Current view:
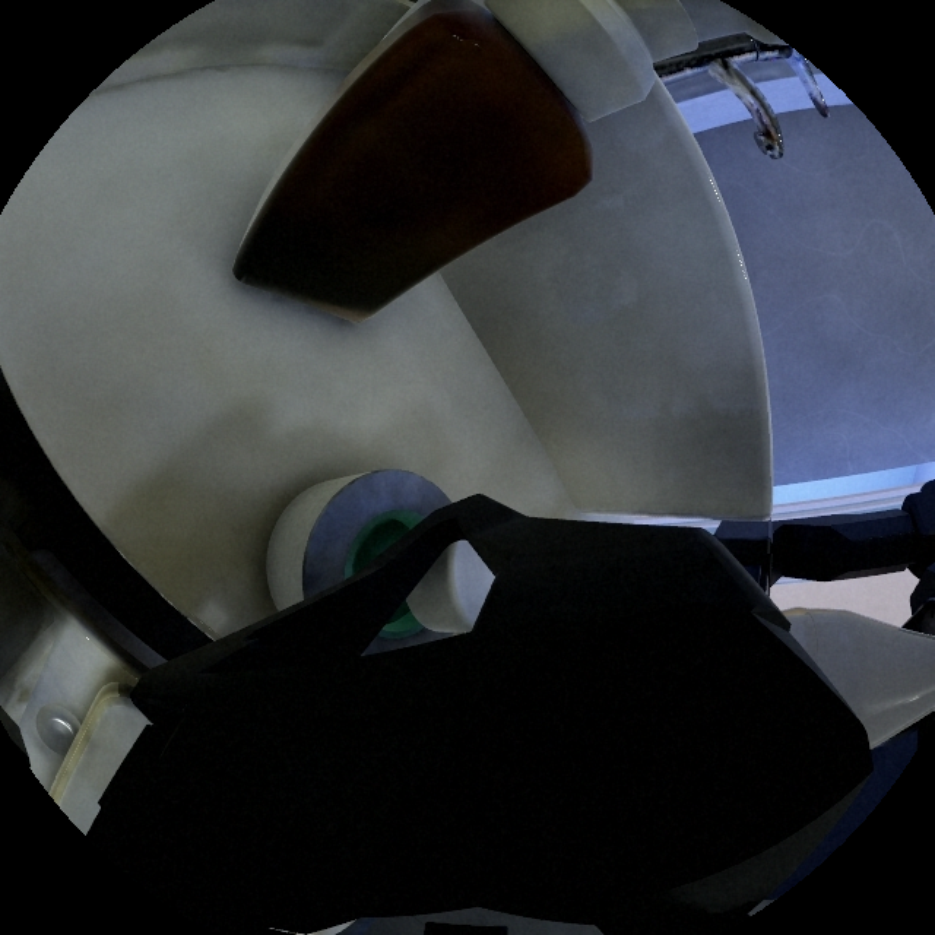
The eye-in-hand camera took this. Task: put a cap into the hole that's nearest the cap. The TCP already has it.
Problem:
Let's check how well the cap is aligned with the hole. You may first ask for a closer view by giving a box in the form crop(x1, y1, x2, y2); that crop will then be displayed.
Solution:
crop(270, 450, 530, 710)
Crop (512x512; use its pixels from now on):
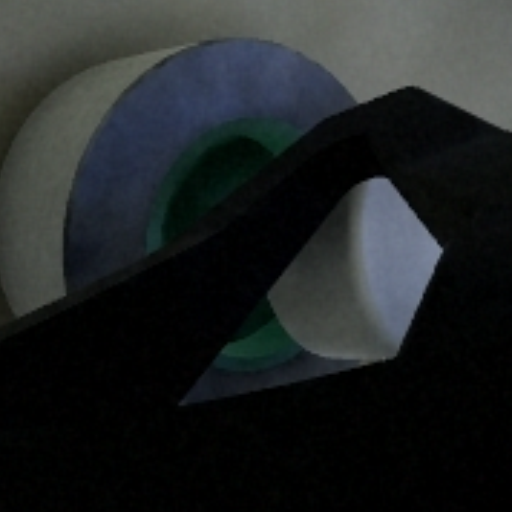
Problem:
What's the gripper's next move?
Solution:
Swing the cap's rear end 9.1 deg down in the image and 6.5 deg towards the camera, pivoting on its leading end. Shift the cap 1 mm down in the image and 7 mm towards the camera. Then push it straight in.
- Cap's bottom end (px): (334, 249)
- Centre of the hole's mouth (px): (260, 245)
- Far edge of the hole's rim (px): (341, 257)
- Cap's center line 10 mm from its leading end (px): (394, 244)
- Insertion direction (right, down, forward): [-0.74, 0.12, 0.66]
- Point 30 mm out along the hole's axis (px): (424, 268)
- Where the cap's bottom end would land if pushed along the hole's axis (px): (296, 244)
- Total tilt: 11.2 deg
